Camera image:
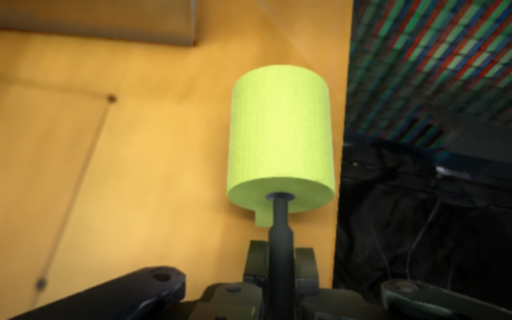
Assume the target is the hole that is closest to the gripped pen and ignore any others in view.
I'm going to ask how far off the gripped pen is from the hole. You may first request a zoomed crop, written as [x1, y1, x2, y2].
[220, 150, 340, 270]
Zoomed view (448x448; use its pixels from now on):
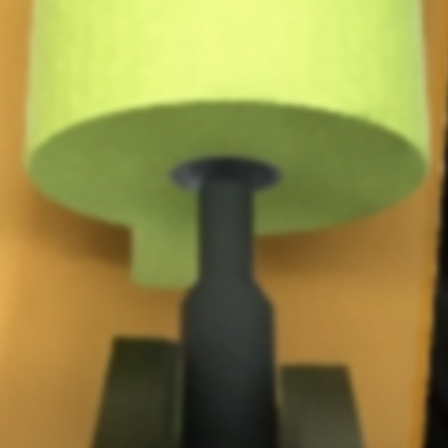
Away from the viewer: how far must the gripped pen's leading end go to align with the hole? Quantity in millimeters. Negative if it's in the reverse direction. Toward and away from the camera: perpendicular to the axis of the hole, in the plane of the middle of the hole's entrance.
2.0
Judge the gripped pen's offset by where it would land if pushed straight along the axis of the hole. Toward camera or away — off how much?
2.0 mm toward the camera.
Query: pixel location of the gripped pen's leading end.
(225, 190)
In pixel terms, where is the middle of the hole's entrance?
(225, 176)
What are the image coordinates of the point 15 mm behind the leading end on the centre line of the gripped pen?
(226, 327)
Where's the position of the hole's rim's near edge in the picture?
(225, 157)
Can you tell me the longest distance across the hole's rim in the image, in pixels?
106
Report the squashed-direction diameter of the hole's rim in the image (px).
35
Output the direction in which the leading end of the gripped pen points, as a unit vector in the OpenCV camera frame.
[0.02, -0.90, 0.44]
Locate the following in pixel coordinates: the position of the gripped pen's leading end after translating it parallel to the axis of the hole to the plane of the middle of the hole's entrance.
(225, 169)
